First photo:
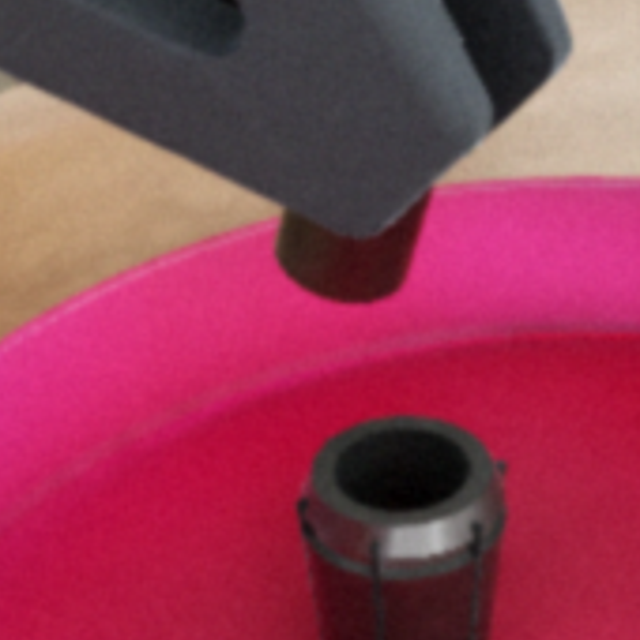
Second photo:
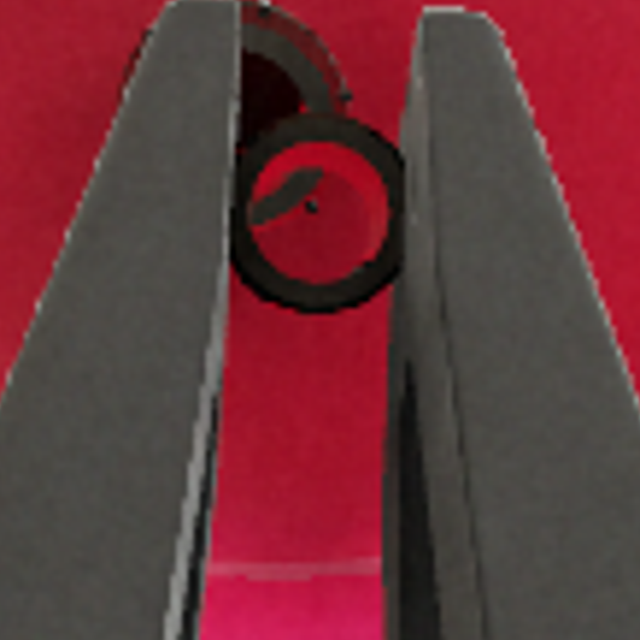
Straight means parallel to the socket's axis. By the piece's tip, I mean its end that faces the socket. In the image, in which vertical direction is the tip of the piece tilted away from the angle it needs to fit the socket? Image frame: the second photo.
Down
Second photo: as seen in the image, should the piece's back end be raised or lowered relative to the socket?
it should be lowered.
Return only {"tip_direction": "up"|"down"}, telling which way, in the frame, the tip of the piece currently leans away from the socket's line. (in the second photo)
{"tip_direction": "down"}
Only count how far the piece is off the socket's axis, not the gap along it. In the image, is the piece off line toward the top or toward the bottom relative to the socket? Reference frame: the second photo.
Toward the bottom
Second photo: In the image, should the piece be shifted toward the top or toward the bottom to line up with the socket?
Toward the top
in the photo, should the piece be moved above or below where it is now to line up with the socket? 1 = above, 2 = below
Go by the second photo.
1
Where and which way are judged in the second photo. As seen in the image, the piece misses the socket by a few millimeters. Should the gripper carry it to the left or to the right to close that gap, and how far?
To the left, 5.1 mm
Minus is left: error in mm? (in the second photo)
5.1 mm
